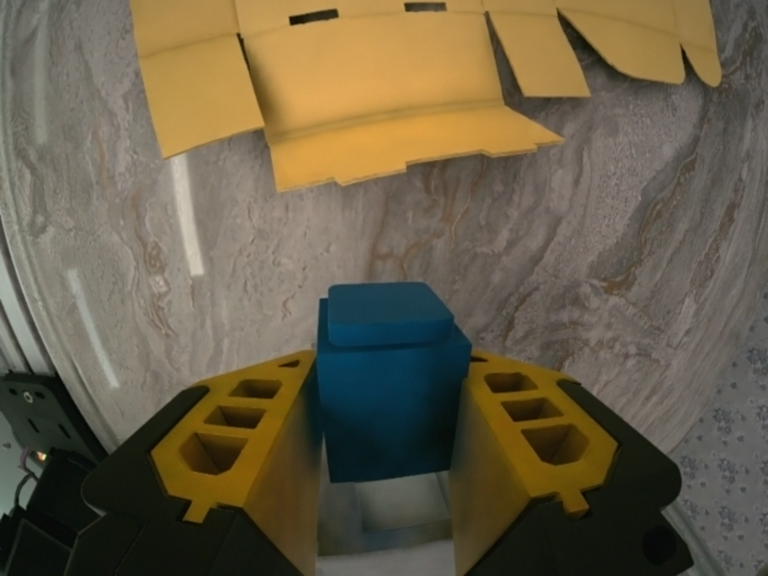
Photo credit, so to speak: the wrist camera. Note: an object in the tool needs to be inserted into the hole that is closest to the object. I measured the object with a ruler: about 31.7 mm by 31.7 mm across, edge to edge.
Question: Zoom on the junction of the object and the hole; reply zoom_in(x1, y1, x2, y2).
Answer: zoom_in(190, 246, 520, 576)
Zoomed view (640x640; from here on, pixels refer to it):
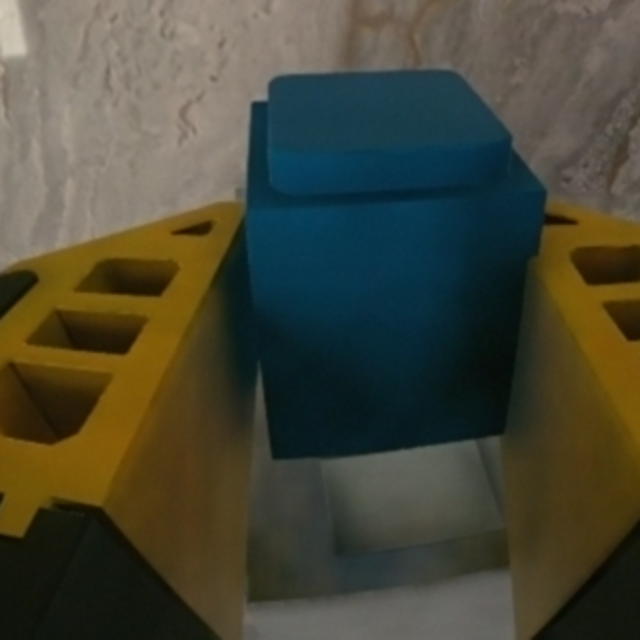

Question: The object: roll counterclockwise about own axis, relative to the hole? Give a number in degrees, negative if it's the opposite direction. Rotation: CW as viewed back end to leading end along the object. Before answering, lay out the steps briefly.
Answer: Across its leading end, its midline runs from (268, 381) to (477, 361)
Matched to the hole, that would run from (268, 382) to (477, 360)
So it's rolled about 1° clockwise
Final answer: -1

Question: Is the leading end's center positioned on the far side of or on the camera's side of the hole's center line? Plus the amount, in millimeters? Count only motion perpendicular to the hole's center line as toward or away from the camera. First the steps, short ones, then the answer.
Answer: Leading end at (374, 373), hole at (420, 455)
Gap along the axis ≈ 22.4 mm
Pushed straight in, it lands at (374, 451)
Its miss has a component of 1.6 px away from the camera
Scale that way ≈ 4.73 px/mm
Offset = 1.6 / 4.73 = 0.3 mm
Final answer: far side, 0.3 mm

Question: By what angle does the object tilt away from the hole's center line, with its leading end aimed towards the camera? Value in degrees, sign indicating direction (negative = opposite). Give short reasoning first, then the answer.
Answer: If it were straight, the object would be seen about 38° from end-on
It's seen about 47° from end-on
Its back end leans 47 - 38 = 9° away from the camera, so its leading end points towards the camera
Final answer: 9

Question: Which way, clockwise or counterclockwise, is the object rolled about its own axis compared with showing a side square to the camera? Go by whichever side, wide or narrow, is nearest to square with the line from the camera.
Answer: counterclockwise

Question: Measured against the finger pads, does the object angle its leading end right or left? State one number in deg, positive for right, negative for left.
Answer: -1

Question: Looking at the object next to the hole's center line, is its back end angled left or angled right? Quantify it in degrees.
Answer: 0°

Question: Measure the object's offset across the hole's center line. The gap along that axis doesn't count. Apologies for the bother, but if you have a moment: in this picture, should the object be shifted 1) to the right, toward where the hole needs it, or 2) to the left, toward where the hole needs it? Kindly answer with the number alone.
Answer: 1

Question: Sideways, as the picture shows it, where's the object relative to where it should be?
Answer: Too far left

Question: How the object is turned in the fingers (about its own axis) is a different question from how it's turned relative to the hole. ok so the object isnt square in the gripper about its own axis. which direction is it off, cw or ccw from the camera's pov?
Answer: ccw

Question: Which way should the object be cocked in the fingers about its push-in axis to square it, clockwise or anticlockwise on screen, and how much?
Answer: clockwise, 8°
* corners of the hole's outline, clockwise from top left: (310, 391), (489, 367), (546, 518), (333, 556)
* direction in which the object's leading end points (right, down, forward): [-0.01, 0.95, 0.32]
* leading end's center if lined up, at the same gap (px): (429, 377)
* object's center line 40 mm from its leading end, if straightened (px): (377, 149)
